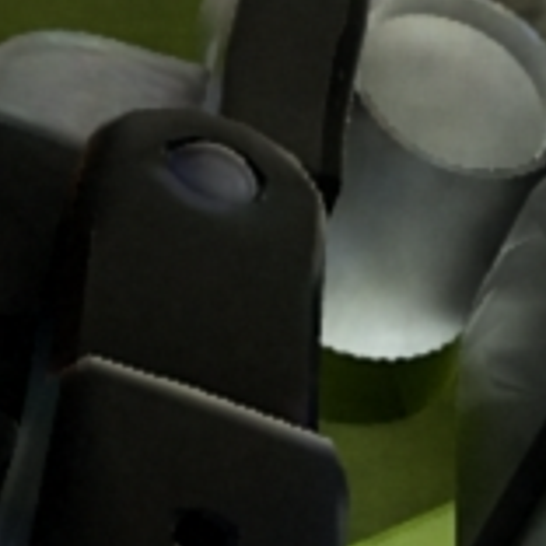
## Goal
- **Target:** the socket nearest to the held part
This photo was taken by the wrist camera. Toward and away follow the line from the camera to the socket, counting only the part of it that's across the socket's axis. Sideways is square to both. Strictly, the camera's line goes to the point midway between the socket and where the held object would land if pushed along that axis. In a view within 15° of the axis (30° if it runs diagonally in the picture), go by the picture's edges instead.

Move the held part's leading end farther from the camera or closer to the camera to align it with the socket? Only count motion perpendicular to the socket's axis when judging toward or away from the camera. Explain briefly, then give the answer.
Leading end at x=353, y=245, socket at x=324, y=303
Gap along the axis ≈ 8.9 mm
Pushed straight in, it lands at x=307, y=326
Its miss has a component of 28.5 px closer to the camera
Scale that way ≈ 10.89 px/mm
Offset = 28.5 / 10.89 = 2.6 mm
Answer: Farther

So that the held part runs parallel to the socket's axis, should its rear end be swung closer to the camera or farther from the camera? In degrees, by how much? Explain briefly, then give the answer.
Leading end at x=353, y=245
10 mm back along its center line: x=409, y=155
If it were straight, that would be at x=409, y=147
The difference has a component of 7.4 px closer to the camera
At about 11.05 px/mm, that's 7.4 / 11.05 = 0.7 mm
Its rear end leans asin(0.7 / 10) = 4° that way, so its leading end points farther from the camera
Answer: Farther, 4°
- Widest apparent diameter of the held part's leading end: 281 px
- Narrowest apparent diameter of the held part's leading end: 210 px
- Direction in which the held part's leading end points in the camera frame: [-0.34, 0.56, 0.75]
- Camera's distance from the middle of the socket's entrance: 17.2 cm
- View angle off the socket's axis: 43°
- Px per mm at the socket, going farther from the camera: 10.8
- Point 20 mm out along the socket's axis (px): x=433, y=113
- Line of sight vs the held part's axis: 41°
